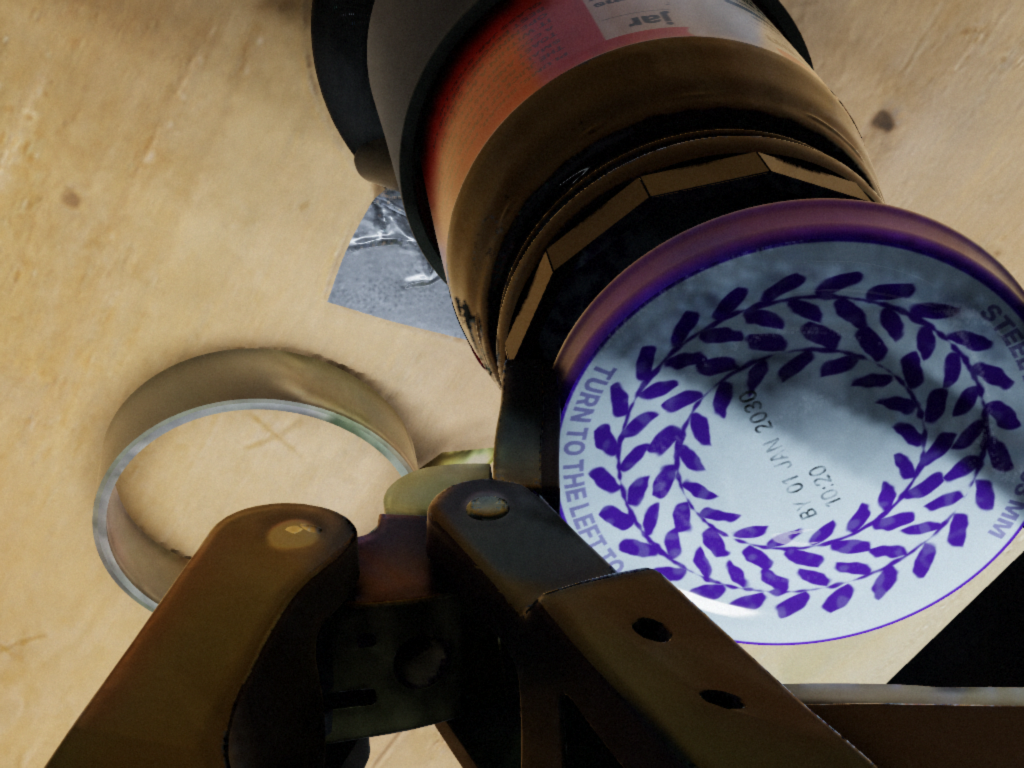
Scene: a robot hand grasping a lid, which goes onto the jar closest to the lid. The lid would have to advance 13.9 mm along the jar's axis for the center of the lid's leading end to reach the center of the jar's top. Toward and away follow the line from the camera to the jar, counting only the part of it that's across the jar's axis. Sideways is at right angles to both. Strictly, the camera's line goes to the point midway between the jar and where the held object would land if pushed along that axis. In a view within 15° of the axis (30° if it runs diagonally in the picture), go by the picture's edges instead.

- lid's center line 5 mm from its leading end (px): (798, 450)
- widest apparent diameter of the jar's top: 432 px
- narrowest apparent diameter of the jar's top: 330 px
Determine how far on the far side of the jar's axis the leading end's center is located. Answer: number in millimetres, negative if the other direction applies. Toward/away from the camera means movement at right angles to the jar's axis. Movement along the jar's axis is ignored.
3.1
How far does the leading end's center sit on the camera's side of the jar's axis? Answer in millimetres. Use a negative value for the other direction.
-3.1
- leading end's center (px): (791, 428)
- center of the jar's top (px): (722, 368)
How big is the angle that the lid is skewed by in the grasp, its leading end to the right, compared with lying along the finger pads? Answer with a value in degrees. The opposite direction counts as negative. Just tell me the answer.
-1
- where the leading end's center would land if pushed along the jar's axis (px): (759, 368)
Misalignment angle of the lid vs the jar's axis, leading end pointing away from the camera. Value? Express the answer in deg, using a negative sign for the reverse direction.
7
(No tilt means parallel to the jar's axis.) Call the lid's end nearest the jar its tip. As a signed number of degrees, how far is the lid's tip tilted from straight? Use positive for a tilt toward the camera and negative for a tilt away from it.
-7°
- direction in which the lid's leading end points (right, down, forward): [0.01, -0.54, 0.84]
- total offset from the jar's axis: 5.4 mm
